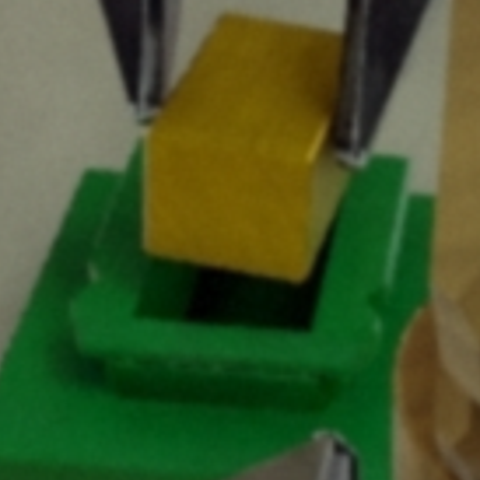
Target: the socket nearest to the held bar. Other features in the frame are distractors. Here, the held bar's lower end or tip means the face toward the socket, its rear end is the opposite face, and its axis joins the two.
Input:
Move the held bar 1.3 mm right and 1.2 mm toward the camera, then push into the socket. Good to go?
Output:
Not yet. That move goes the wrong way. Tilt the held bar's rear end 5° left and 3° toward the camera, pivoting on its lower end. Twist it 5° counterclockwise, as seen from its rear end. Shift the held bar 1.3 mm left and 1.2 mm toward the camera. Then push it straight in.
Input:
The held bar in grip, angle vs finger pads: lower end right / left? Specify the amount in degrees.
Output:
0°
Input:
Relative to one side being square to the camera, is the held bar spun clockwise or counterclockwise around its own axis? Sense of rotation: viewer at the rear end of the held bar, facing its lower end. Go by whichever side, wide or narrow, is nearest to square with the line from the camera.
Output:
clockwise
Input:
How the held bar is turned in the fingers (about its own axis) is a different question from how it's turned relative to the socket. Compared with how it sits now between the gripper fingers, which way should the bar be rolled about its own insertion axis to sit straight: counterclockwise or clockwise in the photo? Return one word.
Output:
counterclockwise
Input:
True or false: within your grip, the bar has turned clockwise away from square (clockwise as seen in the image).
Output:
True
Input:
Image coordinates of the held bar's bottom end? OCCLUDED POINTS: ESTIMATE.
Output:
[257, 202]
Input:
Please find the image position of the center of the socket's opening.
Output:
[246, 239]
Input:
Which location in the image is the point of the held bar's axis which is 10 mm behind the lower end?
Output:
[262, 116]
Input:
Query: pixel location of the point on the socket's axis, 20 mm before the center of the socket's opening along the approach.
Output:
[238, 72]
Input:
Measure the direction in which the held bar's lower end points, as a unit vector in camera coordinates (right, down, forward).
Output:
[-0.12, 0.82, 0.55]
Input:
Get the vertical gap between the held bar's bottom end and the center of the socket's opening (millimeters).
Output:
3.8 mm
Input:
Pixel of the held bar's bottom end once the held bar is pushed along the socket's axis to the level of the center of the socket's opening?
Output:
[259, 231]
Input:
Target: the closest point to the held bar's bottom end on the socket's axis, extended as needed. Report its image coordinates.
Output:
[245, 209]
